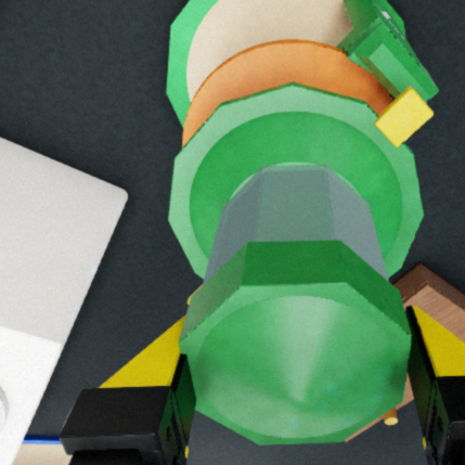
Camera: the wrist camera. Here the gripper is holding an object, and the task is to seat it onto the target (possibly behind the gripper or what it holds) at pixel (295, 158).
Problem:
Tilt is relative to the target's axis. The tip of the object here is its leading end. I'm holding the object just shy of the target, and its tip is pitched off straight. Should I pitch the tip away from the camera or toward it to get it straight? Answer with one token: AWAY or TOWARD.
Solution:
TOWARD

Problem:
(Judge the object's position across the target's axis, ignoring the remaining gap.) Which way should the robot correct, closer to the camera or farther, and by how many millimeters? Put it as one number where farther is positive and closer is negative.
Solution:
-1.3 mm

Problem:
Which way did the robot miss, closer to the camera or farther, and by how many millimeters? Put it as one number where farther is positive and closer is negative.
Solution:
+1.3 mm
